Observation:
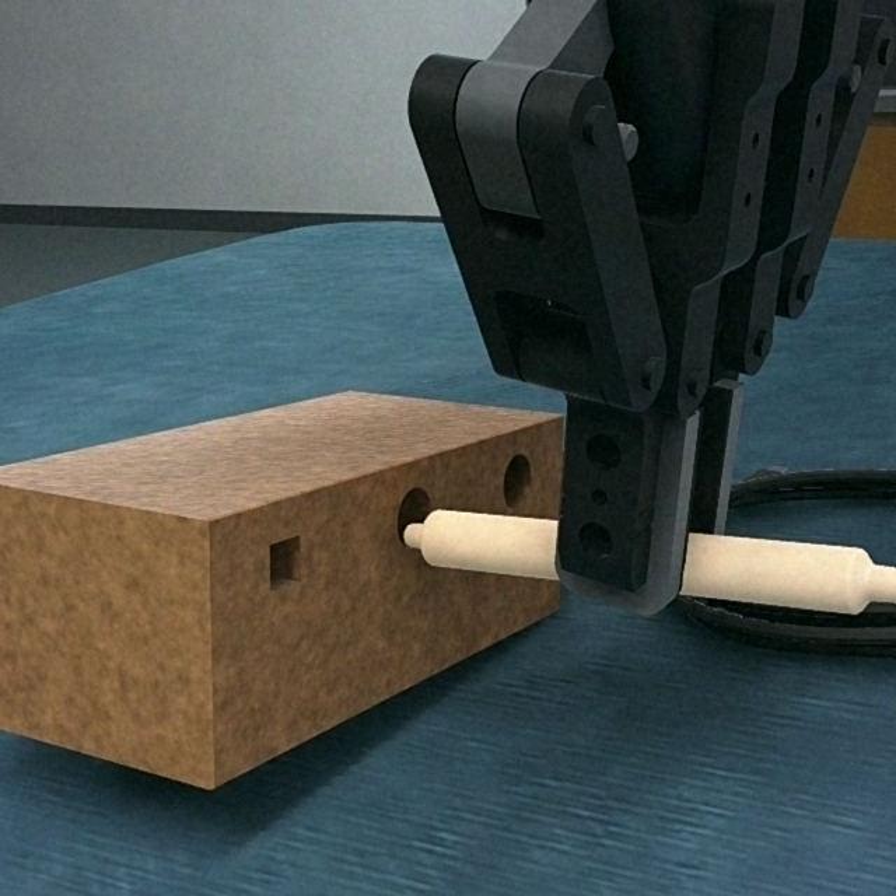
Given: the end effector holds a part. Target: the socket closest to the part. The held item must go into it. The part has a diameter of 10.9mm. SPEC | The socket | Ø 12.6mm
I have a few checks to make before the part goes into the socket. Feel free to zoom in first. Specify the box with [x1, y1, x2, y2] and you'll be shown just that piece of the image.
[260, 370, 560, 670]
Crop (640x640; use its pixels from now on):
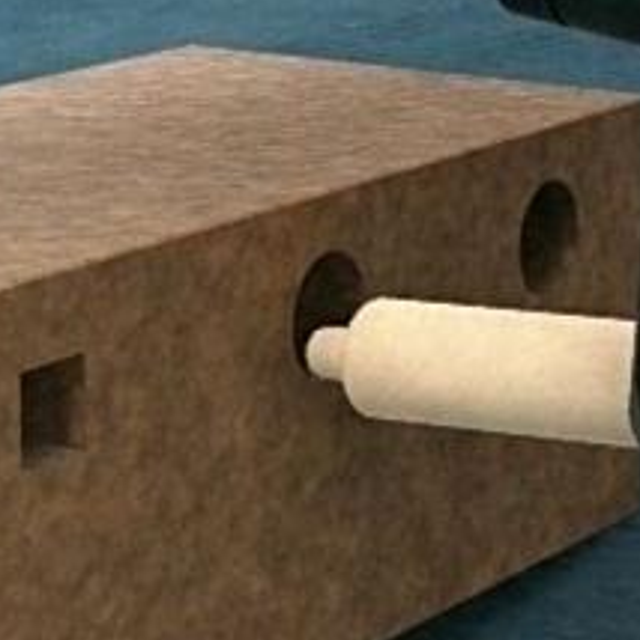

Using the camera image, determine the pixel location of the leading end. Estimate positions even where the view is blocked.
[316, 351]

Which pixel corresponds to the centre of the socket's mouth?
[329, 315]

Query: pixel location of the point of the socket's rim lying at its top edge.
[339, 249]

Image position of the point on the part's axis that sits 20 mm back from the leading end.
[499, 370]

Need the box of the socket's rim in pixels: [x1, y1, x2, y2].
[292, 249, 364, 381]

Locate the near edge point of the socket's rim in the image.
[293, 309]

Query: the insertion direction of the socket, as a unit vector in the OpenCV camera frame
[-0.85, -0.11, 0.52]

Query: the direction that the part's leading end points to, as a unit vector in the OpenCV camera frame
[-0.83, -0.05, 0.55]

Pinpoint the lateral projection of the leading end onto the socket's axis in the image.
[353, 319]

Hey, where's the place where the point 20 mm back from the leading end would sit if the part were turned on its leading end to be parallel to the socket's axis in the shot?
[502, 382]

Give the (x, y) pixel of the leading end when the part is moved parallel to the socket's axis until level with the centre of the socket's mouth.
[292, 347]

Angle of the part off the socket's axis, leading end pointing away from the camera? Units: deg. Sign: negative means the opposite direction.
+3

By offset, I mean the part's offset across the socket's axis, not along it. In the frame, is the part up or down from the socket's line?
It's down from the line in the frame.

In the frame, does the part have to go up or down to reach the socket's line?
It has to go up in the frame.

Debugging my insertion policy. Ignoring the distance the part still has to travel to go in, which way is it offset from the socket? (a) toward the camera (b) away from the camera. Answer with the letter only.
a

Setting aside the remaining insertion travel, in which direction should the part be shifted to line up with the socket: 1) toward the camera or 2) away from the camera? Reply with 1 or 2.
2

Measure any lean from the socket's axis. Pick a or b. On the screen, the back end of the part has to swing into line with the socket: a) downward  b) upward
a

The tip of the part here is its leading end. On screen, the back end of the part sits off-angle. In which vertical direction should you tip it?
Down

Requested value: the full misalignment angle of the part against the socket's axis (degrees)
4
